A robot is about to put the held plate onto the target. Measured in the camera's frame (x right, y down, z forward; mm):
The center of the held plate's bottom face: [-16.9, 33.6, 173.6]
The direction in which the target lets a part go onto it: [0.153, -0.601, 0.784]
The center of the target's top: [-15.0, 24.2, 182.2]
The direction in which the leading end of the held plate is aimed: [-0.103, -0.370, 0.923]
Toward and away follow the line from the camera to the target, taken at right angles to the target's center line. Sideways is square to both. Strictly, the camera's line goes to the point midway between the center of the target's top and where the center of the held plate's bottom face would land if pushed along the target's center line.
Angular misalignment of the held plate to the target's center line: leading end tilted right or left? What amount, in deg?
Left, 10 degrees
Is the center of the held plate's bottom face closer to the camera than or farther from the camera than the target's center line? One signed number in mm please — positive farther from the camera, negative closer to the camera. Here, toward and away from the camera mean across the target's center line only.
2.1
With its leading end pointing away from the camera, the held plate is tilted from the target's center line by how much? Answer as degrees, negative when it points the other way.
19
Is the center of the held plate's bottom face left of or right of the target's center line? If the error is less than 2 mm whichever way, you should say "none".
none
